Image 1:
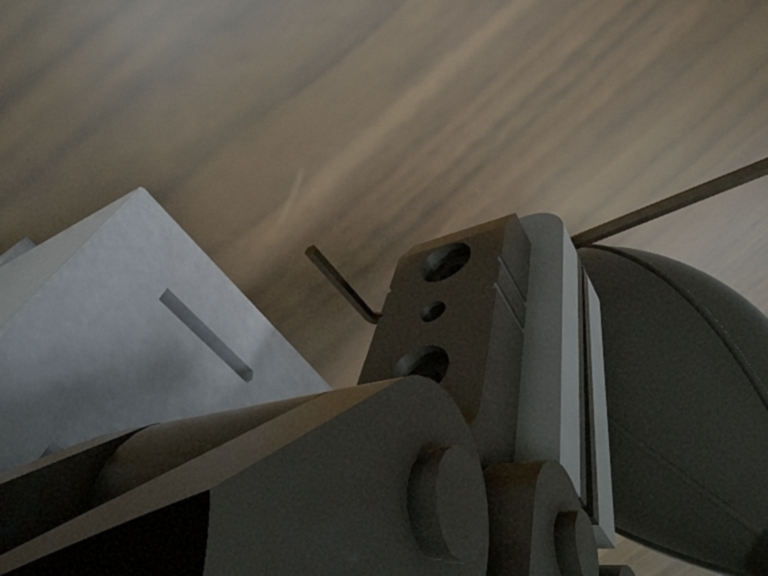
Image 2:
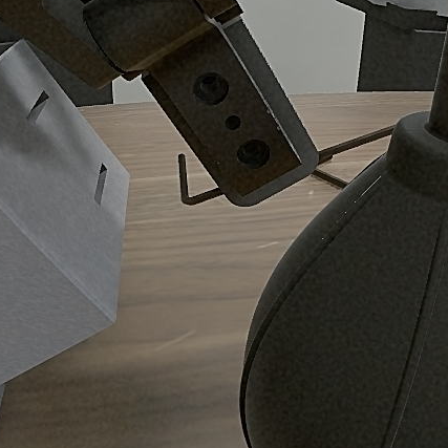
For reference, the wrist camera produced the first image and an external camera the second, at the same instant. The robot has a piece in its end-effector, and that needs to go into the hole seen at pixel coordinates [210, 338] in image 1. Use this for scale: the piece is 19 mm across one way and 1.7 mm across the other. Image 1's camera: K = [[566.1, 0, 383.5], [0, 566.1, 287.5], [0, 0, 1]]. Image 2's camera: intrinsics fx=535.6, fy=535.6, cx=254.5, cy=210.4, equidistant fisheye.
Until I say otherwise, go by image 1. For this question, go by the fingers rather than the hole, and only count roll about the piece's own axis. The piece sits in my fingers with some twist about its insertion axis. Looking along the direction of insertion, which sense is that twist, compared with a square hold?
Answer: Counterclockwise
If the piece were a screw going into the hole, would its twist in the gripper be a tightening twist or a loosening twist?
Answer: It would be a loosening twist of 10.0 degrees.
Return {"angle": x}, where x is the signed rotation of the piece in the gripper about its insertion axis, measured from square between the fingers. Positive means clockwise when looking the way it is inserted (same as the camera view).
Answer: {"angle": -10.0}
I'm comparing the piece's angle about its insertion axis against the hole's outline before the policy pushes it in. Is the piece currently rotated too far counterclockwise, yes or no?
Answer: Yes.
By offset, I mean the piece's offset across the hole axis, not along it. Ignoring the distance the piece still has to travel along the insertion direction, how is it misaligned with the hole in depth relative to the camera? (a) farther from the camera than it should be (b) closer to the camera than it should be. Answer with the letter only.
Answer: a
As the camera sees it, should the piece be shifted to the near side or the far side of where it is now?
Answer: the near side
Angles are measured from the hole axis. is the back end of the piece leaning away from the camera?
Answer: yes
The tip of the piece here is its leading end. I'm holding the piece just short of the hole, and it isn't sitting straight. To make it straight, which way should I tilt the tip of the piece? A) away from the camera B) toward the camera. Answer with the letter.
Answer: A
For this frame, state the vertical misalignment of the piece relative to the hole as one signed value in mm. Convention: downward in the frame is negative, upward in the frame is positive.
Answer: +0.9 mm
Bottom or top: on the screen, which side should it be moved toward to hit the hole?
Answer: bottom
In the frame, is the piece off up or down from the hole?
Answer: up
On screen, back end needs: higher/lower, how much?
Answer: Lower, 5.5°
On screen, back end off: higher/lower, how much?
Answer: Higher, 5.5°
